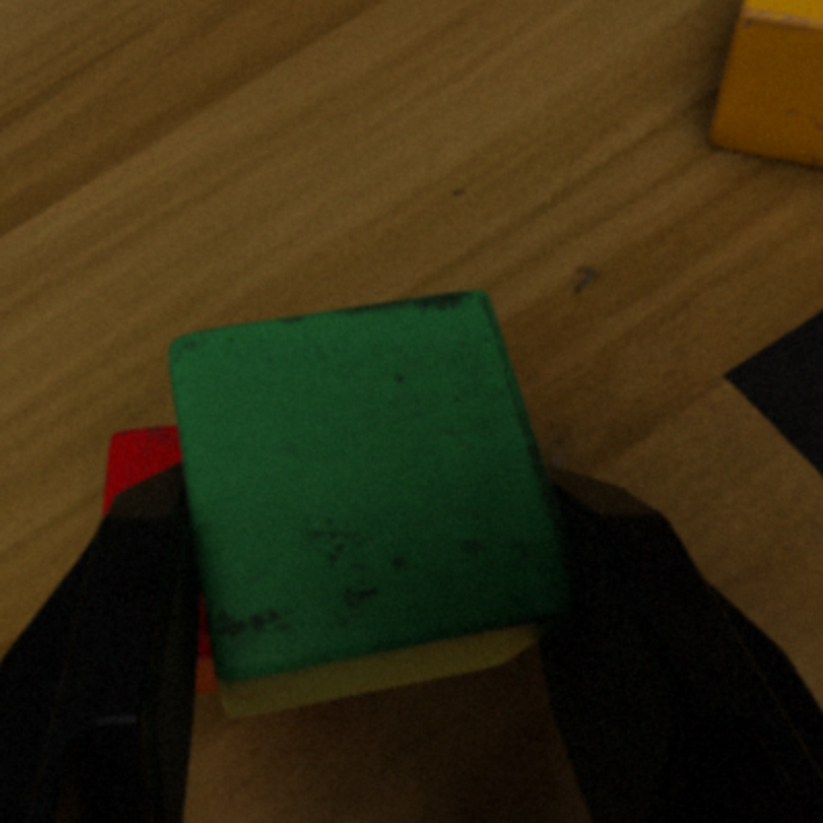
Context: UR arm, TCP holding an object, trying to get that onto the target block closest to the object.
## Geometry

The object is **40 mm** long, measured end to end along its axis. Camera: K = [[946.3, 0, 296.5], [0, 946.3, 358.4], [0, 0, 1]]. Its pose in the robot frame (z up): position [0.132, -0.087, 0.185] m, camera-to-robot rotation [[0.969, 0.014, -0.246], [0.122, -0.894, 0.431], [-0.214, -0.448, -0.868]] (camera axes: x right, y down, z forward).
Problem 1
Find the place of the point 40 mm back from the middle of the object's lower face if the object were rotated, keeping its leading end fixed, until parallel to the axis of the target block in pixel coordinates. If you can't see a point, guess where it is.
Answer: (275, 458)
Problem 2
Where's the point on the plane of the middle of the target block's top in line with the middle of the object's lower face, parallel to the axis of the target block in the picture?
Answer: (347, 567)
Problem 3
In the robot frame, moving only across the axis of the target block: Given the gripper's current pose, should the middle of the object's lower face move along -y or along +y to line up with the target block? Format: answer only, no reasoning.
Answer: +y
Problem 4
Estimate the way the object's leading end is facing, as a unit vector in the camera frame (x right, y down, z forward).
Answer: [-0.04, 0.44, 0.90]
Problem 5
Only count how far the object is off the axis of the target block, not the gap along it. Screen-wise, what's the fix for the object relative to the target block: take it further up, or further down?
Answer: Take it further up on the screen.
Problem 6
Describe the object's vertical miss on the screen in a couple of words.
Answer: Too far down
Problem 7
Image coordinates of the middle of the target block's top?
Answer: (211, 529)
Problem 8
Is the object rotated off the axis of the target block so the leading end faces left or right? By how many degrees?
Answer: Left, 15°
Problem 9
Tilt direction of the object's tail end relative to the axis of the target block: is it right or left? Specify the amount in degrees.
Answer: Right, 15°
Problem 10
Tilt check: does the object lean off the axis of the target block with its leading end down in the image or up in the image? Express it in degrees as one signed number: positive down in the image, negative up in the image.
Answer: -1
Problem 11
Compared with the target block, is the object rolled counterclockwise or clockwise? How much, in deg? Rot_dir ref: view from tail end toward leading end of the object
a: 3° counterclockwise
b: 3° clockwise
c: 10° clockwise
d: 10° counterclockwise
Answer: d
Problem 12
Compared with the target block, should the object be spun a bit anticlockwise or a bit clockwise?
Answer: clockwise
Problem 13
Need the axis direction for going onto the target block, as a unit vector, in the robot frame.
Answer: [0.00, 0.00, -1.00]
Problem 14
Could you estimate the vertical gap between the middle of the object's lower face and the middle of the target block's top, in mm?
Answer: 8 mm
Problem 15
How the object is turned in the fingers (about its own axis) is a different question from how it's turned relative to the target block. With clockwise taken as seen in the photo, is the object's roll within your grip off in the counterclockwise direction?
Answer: Yes
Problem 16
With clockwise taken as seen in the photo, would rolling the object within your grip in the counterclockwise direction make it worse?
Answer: Yes
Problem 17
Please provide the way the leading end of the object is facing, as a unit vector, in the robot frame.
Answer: [-0.25, -0.01, -0.97]
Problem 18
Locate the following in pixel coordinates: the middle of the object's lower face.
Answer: (338, 554)
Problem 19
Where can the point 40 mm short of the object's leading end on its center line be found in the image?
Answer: (366, 462)
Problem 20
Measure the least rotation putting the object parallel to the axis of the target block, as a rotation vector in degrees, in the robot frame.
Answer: [1, -15, 0]
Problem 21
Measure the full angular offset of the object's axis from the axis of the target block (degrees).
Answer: 15°
